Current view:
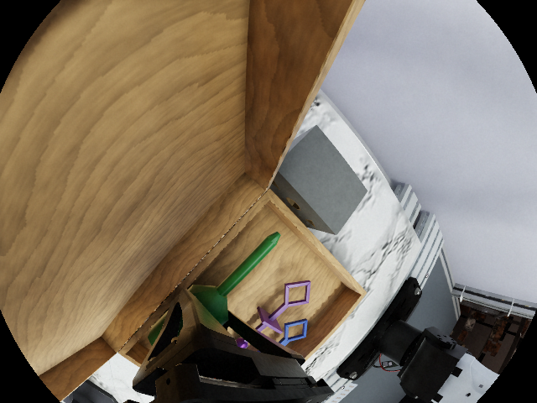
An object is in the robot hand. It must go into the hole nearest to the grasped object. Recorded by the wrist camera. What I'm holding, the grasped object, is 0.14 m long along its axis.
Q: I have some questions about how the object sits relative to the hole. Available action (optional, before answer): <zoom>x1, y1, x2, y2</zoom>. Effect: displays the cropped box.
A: <zoom>240, 170, 340, 270</zoom>
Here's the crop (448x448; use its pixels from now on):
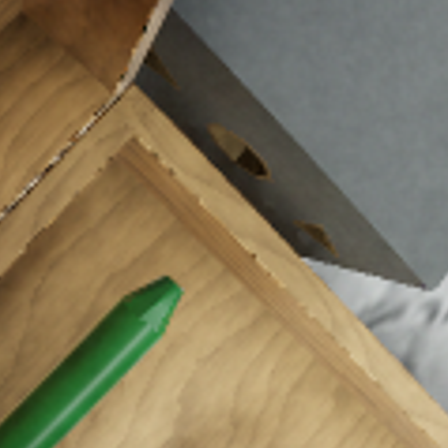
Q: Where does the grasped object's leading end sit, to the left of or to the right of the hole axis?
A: right
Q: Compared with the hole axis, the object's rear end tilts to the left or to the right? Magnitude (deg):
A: 2 degrees left
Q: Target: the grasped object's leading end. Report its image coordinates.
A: (175, 282)
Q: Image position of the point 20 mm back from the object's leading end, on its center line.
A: (89, 371)
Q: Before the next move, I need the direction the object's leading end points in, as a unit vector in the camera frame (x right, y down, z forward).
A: [0.69, -0.72, 0.11]
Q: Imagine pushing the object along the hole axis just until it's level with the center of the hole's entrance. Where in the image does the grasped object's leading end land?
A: (264, 180)
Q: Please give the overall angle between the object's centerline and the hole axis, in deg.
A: 5
